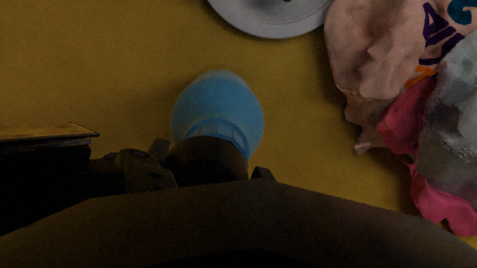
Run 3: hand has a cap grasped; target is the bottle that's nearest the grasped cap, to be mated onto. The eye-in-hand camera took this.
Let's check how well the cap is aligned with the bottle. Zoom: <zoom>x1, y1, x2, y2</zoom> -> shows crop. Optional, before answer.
<zoom>150, 110, 290, 250</zoom>
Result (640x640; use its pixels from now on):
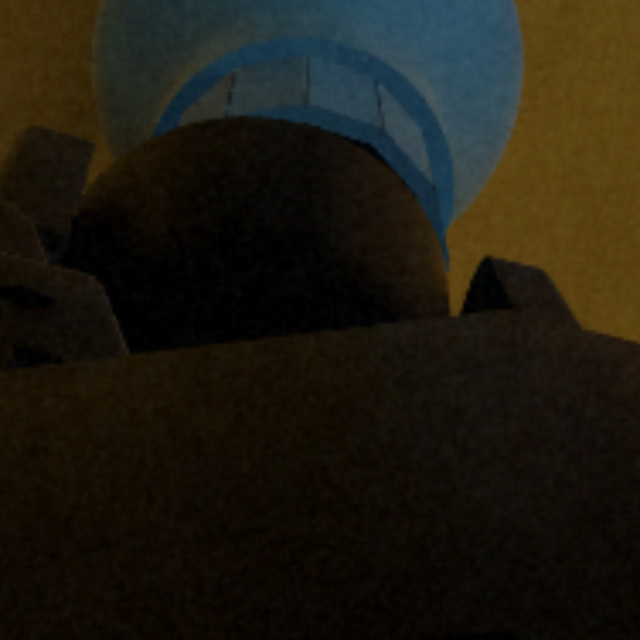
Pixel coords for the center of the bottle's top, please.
(295, 255)
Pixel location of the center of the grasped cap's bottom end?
(250, 298)
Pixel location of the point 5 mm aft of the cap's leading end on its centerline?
(247, 323)
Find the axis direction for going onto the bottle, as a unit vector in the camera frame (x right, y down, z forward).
[-0.05, -0.23, 0.97]
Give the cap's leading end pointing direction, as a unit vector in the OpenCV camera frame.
[-0.03, -0.36, 0.93]
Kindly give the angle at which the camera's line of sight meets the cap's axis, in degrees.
27 degrees
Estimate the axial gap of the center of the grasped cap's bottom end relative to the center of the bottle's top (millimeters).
15.4 mm
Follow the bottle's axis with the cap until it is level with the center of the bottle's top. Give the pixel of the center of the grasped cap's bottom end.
(255, 249)
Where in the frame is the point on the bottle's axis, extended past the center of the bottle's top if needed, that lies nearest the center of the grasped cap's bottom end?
(293, 304)
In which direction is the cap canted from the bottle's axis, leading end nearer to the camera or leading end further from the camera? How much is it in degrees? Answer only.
Nearer, 8 degrees
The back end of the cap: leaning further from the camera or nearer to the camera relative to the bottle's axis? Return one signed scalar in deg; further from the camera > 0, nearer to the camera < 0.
8
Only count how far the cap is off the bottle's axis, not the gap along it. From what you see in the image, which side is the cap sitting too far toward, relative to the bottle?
The left
